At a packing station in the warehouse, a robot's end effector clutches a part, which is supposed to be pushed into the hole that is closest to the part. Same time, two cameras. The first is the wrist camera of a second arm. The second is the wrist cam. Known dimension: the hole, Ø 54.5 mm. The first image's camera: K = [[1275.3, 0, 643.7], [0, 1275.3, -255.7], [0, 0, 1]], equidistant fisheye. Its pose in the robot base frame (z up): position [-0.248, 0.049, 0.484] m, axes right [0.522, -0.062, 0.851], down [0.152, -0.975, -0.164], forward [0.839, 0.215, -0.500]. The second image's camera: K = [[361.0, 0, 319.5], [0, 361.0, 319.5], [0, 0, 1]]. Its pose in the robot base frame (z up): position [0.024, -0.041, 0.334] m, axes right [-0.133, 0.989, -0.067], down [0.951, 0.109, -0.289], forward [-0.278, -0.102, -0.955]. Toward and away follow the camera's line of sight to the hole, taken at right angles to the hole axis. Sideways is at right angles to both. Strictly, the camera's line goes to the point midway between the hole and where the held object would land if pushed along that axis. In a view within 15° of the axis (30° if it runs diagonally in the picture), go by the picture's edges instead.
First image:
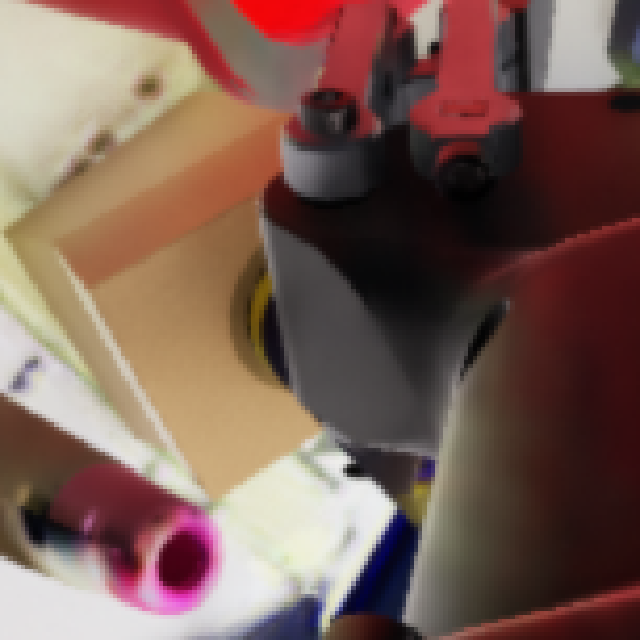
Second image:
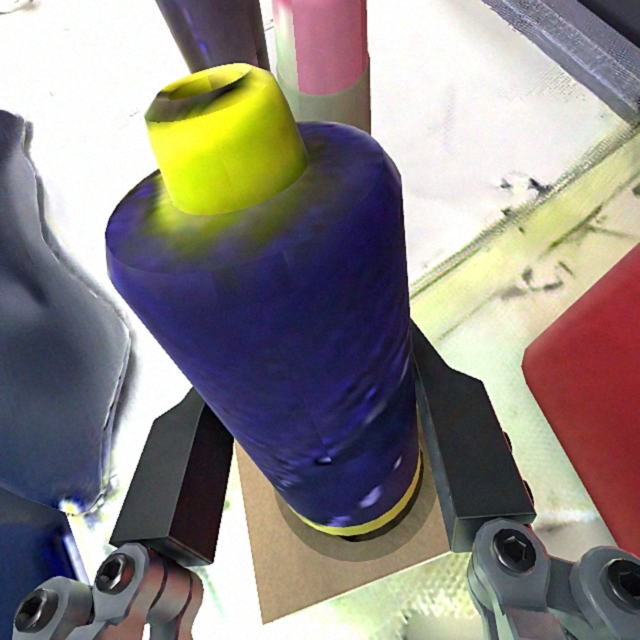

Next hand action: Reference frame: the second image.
Tilt the part's rear end 6° left and 8° toward the bottom of the picture, pivoting on its leading end. Shift the part 1 mm toward the bottom of the picture. Then push it straight in.
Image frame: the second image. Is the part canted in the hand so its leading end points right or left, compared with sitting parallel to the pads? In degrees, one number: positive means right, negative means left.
-1
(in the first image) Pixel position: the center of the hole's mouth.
(322, 303)
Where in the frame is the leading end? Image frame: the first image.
(331, 313)
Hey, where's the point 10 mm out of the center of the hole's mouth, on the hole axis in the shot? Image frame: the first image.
(337, 316)
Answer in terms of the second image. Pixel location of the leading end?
(345, 453)
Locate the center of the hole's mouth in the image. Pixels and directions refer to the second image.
(350, 459)
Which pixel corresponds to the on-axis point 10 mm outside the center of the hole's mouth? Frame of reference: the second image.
(344, 453)
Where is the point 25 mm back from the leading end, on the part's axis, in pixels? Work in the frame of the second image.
(334, 422)
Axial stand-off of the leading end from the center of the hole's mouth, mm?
7 mm
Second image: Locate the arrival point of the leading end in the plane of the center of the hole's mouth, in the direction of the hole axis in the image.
(349, 457)
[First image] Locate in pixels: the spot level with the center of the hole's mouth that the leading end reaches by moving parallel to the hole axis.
(320, 304)
